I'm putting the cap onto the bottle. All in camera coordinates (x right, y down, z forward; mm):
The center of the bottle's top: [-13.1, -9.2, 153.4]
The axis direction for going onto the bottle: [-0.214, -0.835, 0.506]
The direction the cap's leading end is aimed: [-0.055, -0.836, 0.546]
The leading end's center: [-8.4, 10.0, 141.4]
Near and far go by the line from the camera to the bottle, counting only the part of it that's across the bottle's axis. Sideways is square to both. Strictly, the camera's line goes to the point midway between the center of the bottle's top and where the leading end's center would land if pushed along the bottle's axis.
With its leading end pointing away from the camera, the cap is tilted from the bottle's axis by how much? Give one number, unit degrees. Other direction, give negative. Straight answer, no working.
+2
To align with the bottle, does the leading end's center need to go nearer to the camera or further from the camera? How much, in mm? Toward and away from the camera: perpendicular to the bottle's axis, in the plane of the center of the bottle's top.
0.4 mm further
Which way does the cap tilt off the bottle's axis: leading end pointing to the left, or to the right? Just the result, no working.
right
